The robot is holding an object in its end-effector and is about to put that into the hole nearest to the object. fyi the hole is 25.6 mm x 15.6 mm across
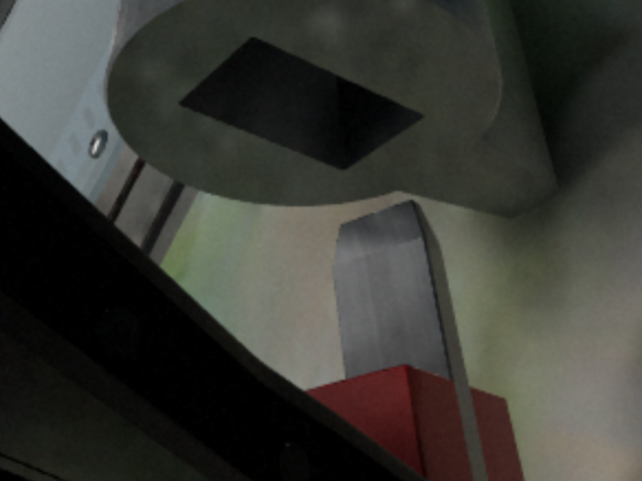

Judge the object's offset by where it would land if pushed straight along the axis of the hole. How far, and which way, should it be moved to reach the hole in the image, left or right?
8 mm left

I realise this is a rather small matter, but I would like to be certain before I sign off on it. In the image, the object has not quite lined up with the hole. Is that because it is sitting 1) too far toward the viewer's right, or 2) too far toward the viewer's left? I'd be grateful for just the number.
1

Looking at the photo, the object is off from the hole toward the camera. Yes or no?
No

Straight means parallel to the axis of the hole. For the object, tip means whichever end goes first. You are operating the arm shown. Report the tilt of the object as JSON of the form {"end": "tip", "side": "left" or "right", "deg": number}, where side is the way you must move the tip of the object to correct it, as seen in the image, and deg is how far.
{"end": "tip", "side": "right", "deg": 4}

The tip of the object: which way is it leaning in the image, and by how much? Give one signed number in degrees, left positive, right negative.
4°

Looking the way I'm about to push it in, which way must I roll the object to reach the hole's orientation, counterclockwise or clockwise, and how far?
Counterclockwise, 18°.

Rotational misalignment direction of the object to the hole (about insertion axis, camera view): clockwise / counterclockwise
clockwise

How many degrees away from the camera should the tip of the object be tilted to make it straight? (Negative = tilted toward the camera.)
6°
